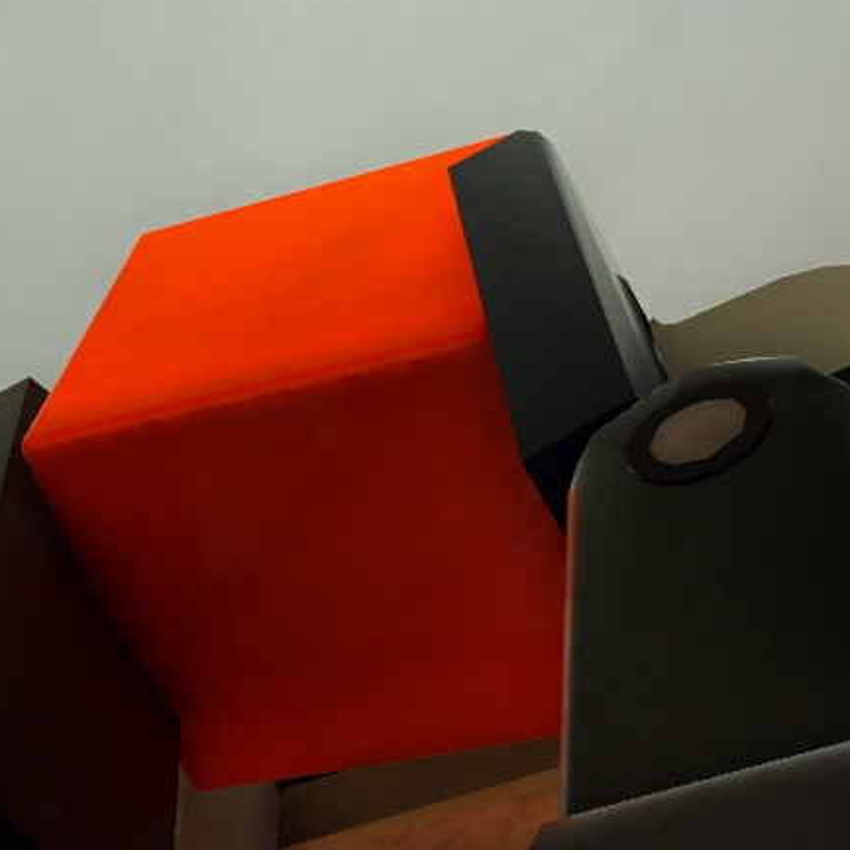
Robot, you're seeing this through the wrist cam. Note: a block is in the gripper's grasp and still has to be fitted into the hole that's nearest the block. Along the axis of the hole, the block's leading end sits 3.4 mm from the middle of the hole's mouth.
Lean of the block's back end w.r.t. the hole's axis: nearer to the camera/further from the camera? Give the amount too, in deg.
5.2° nearer
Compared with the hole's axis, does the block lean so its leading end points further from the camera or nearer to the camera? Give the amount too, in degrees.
5.2° further
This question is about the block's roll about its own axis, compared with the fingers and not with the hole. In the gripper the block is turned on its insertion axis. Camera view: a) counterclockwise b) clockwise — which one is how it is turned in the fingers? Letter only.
b
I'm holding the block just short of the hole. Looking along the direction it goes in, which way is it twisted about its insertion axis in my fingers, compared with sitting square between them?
Clockwise
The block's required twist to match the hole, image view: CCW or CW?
CCW
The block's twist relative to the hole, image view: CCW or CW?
CW
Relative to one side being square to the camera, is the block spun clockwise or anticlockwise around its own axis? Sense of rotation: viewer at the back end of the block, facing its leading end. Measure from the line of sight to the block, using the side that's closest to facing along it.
Clockwise
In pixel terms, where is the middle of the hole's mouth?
(396, 672)
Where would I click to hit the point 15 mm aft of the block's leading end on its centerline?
(356, 449)
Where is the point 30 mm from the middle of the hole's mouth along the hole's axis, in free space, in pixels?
(252, 309)
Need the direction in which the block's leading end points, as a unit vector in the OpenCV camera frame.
[0.34, 0.86, 0.38]
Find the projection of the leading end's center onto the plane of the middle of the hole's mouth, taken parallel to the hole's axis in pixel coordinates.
(439, 658)
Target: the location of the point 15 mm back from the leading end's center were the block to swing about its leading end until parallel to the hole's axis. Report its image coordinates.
(355, 441)
